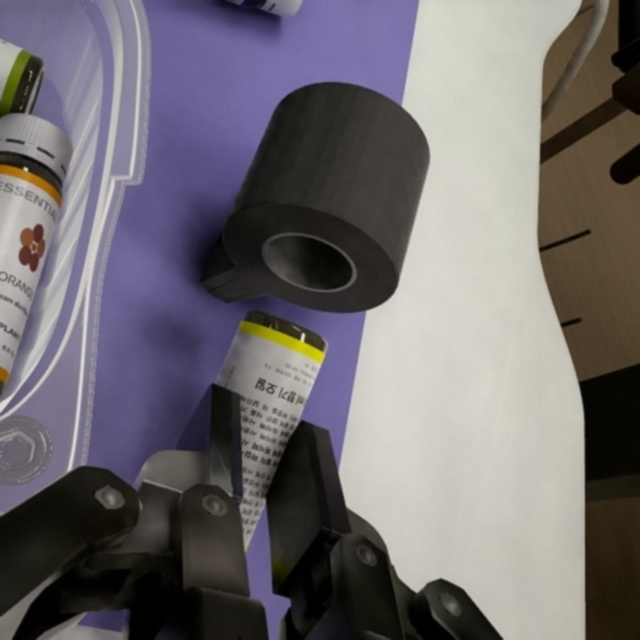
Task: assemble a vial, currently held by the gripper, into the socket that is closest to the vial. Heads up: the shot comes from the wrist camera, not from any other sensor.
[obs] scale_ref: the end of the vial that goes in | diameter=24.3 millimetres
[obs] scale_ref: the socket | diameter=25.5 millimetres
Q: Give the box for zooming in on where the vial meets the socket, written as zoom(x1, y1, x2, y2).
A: zoom(130, 130, 480, 480)
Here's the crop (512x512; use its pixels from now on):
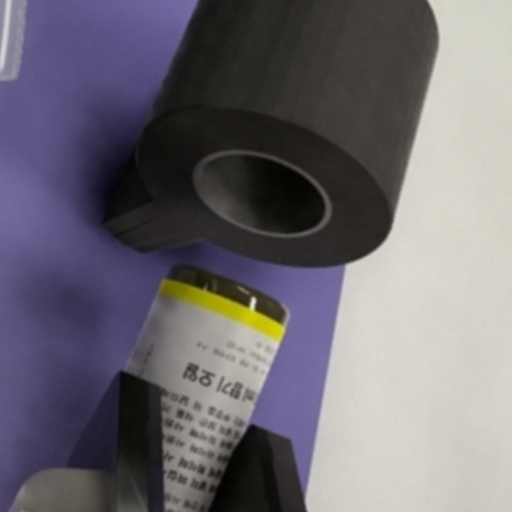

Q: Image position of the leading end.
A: (231, 286)

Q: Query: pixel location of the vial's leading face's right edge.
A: (291, 310)

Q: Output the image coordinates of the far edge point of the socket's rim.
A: (250, 227)

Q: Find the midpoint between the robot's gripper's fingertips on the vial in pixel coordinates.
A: (178, 447)

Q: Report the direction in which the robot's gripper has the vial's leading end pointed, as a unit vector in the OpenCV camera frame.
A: [0.37, -0.92, 0.14]

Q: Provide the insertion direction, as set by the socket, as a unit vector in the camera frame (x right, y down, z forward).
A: [0.27, -0.84, 0.47]

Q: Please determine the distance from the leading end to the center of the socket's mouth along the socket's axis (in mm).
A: 20.6 mm

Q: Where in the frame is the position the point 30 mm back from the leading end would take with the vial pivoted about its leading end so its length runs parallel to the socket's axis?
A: (179, 437)

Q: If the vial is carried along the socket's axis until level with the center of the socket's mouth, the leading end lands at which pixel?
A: (262, 196)

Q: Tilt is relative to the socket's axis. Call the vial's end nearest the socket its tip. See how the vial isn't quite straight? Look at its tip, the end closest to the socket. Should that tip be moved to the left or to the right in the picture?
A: Left

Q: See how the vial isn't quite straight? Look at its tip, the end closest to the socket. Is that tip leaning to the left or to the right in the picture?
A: Right

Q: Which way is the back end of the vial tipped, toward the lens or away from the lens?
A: Away from the lens

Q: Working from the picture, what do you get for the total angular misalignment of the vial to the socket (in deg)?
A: 20°
